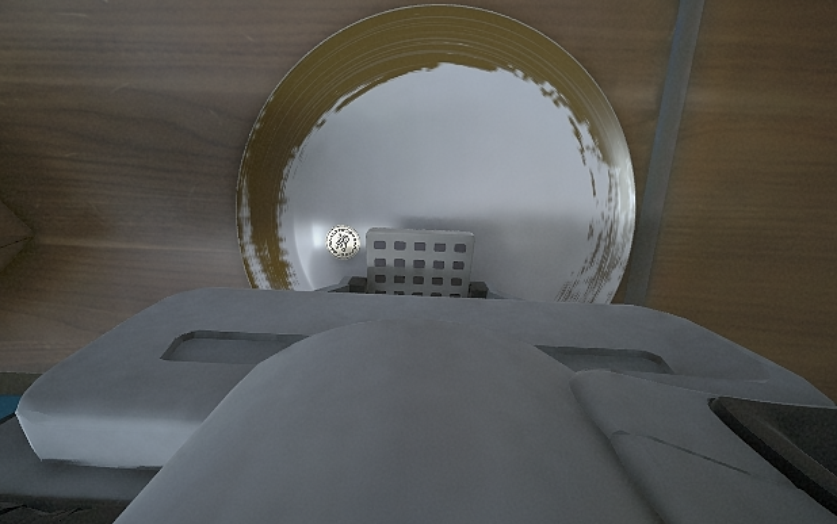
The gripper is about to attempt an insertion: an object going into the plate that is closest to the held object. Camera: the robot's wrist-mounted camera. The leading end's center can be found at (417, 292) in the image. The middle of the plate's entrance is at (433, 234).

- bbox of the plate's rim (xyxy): [240, 9, 631, 406]
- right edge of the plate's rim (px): (630, 234)
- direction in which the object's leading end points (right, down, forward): [0.03, -0.43, 0.90]
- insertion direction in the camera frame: [0.01, -0.21, 0.98]
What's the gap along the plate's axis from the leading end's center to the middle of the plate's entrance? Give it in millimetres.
Unclear when looking along the axis: probably 18 to 39 mm. A look from the side would settle it.
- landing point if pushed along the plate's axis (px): (417, 283)
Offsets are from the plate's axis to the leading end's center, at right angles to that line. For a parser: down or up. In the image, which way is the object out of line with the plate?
down
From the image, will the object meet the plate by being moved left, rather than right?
No
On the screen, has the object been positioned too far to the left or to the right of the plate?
It has been positioned too far to the left.
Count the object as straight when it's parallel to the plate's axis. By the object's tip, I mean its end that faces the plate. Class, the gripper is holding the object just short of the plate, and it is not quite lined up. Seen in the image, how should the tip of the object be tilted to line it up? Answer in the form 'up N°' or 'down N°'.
down 13°
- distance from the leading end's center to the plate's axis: 35 mm
